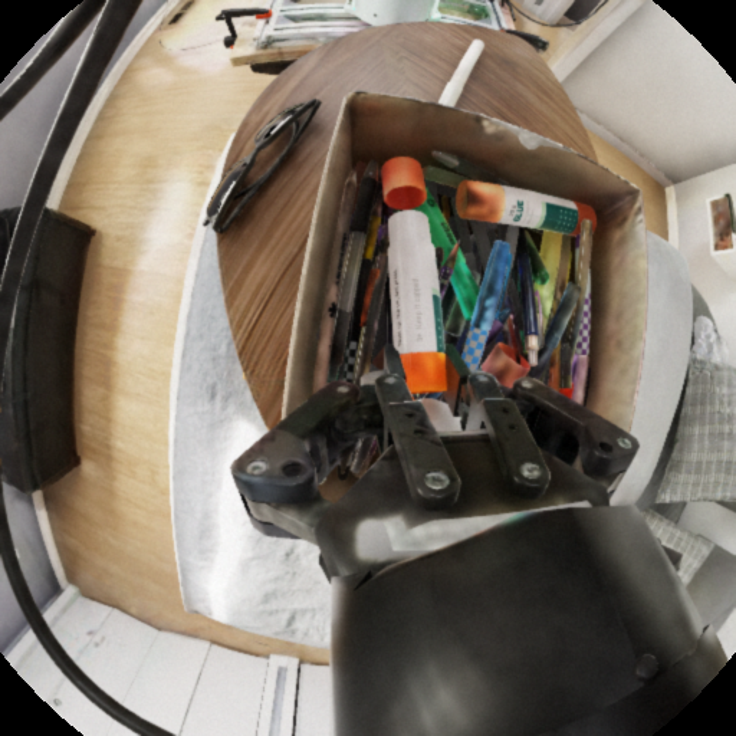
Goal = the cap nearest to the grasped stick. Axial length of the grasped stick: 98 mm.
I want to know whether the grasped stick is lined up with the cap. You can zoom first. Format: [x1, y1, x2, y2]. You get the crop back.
[250, 170, 520, 440]
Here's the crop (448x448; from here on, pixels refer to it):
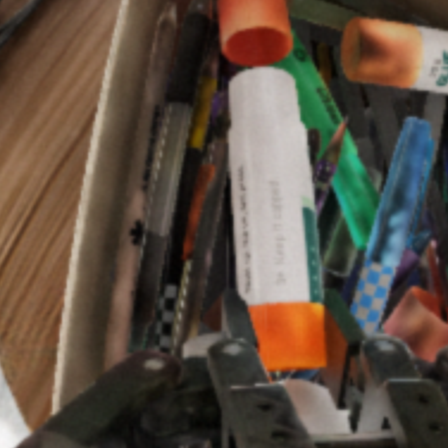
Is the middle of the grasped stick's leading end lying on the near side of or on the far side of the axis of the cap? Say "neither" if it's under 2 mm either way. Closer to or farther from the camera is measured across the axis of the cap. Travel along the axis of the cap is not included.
neither
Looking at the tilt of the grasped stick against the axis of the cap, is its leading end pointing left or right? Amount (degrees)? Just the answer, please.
Right, 1°
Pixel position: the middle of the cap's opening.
(257, 47)
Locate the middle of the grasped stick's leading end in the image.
(261, 85)
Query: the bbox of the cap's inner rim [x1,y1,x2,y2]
[224, 26, 290, 65]
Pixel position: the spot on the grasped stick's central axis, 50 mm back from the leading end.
(274, 217)
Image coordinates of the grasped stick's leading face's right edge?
(294, 82)
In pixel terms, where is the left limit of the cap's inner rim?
(224, 50)
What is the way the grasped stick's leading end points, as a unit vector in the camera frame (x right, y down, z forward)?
[-0.04, -0.99, 0.12]
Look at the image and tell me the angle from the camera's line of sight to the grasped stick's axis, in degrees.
57°
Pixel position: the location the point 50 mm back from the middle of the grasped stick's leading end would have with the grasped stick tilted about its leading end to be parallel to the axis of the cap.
(276, 216)
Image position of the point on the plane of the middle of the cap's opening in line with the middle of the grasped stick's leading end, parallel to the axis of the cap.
(256, 46)
